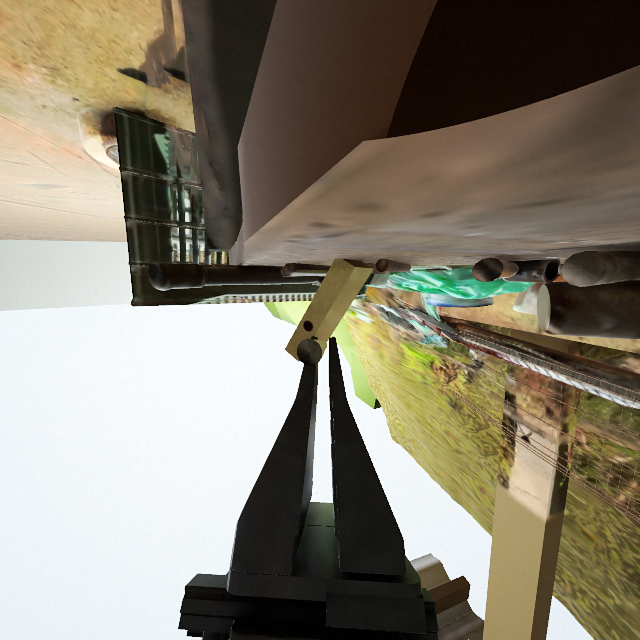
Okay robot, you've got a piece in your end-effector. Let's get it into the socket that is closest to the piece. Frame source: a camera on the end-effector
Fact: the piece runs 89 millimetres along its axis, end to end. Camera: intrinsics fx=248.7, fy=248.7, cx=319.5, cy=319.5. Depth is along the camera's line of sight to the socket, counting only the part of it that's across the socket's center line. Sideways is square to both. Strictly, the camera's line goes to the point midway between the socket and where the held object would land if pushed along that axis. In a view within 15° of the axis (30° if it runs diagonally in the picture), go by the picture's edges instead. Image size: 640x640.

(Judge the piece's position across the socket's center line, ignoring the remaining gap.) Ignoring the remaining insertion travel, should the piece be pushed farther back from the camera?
Yes.
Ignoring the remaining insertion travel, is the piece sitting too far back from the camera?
No.
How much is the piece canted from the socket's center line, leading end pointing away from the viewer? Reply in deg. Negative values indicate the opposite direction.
28
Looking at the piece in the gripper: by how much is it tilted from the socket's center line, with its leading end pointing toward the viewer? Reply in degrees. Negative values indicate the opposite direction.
-28
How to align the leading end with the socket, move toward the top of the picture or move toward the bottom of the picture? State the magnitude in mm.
14.2 mm up
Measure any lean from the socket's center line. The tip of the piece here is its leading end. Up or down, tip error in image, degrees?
Down 3°
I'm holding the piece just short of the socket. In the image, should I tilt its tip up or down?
Up
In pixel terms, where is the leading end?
[322, 345]
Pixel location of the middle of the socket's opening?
[308, 325]
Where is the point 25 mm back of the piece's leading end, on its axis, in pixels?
[320, 346]
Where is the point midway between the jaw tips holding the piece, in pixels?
[324, 341]
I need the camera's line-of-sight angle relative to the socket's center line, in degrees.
31
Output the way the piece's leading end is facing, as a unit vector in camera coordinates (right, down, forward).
[0.04, 0.09, 1.00]
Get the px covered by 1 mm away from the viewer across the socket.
1.4
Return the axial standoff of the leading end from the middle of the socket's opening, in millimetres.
11.2
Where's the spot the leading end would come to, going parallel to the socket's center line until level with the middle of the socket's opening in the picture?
[330, 340]
